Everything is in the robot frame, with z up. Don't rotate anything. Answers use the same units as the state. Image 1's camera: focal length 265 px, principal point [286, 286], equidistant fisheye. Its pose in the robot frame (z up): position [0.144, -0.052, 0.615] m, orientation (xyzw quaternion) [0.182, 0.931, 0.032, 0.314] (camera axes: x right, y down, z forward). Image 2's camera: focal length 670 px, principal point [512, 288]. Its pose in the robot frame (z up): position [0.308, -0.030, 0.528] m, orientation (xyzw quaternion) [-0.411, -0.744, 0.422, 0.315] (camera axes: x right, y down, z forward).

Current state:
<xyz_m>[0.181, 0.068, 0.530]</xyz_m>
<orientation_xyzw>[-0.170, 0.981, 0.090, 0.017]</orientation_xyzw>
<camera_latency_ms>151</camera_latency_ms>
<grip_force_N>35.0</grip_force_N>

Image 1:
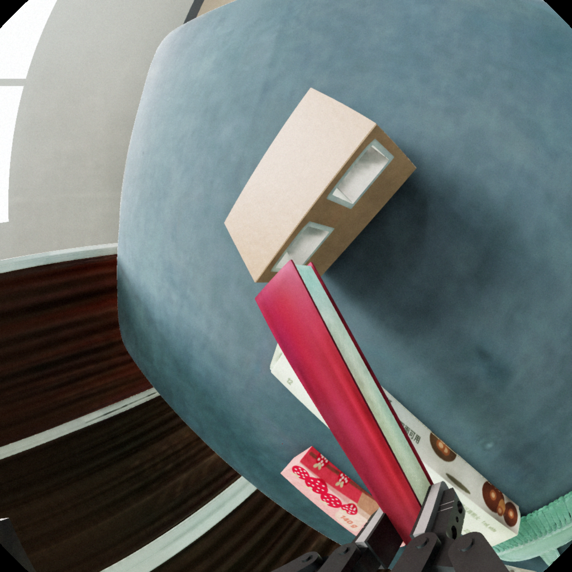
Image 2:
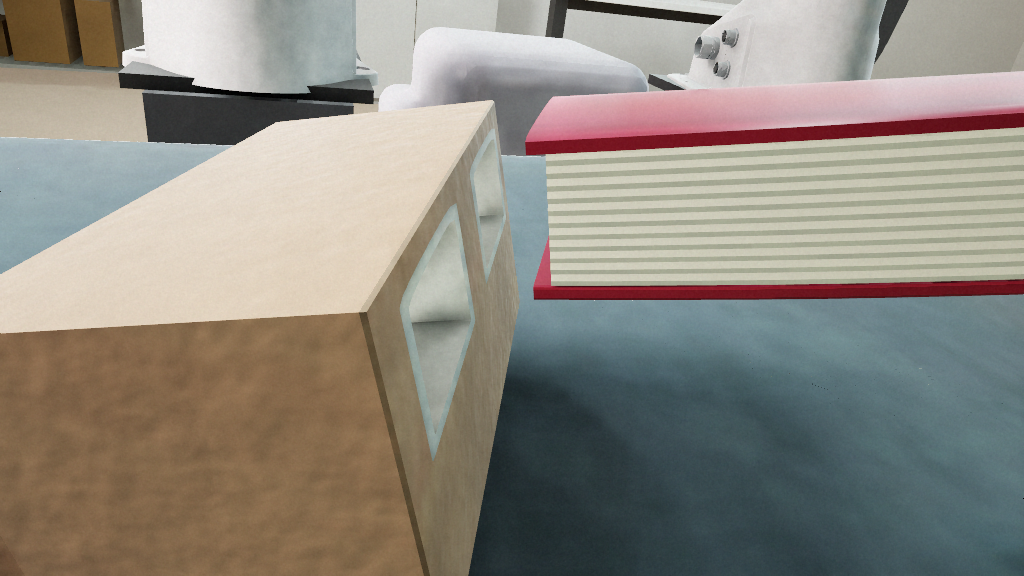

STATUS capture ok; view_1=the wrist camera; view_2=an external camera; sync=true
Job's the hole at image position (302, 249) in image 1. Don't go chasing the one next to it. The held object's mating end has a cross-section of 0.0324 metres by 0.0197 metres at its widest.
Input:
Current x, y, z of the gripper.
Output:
[0.181, 0.068, 0.530]
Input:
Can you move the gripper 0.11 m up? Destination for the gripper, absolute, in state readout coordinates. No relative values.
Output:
[0.181, 0.068, 0.640]
